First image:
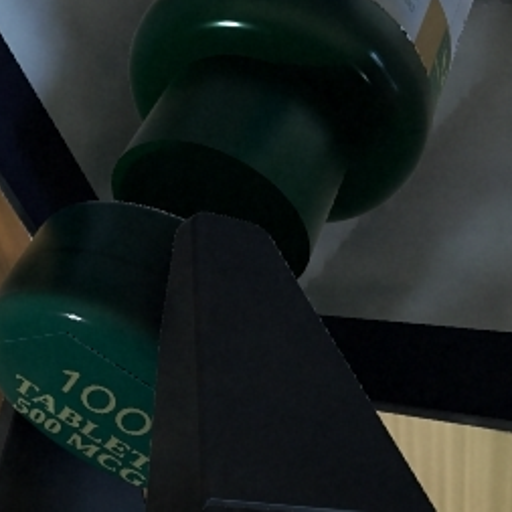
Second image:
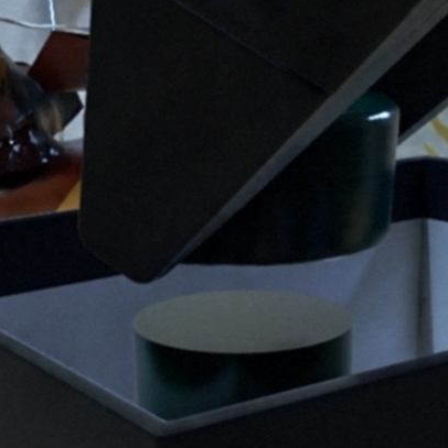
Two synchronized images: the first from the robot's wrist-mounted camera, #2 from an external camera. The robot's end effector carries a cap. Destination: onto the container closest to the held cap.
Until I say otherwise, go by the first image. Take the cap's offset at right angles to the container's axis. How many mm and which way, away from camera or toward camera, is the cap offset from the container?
3.7 mm away from the camera.
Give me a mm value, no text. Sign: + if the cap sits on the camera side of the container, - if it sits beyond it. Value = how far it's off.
-3.7
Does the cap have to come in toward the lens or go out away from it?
in
